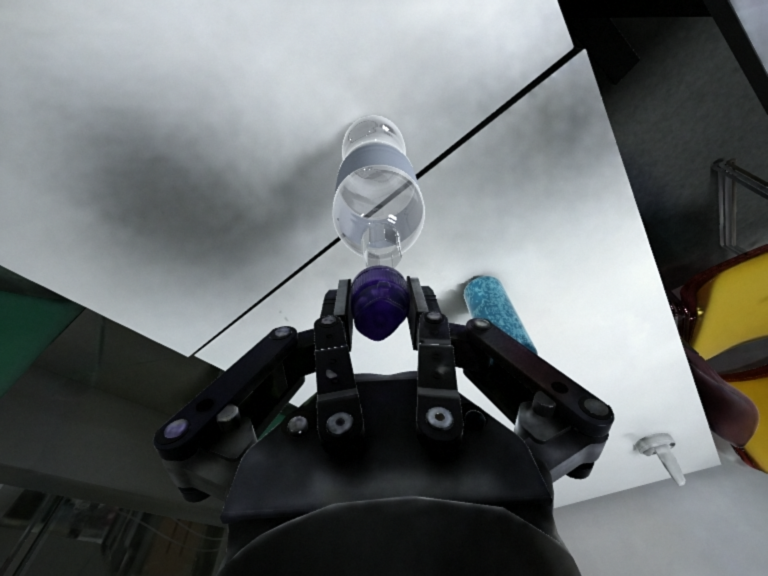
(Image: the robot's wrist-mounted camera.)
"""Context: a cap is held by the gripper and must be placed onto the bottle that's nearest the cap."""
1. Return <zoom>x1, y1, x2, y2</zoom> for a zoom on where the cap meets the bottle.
<zoom>320, 210, 480, 370</zoom>
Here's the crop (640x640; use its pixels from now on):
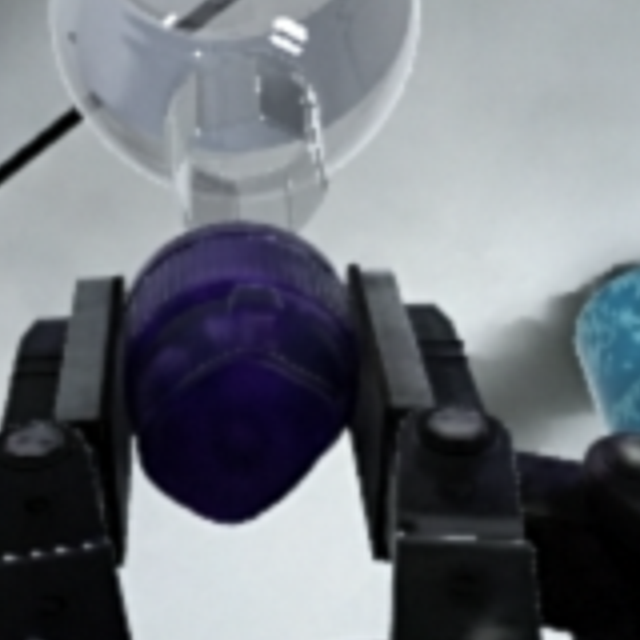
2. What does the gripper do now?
Tilt the cap's rear end 11° further from the camera, pivoting on its leading end. Shift the cap 2.9 mm to the right and 3.2 mm further from the camera. Then guide it straight on.
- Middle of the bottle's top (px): [246, 184]
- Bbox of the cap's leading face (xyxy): [122, 220, 352, 424]
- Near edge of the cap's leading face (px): [229, 219]
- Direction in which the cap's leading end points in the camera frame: [-0.04, -0.48, 0.88]
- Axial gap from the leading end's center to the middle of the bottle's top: 39.1 mm
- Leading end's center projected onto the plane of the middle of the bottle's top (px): [227, 169]
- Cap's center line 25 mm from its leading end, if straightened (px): [245, 458]
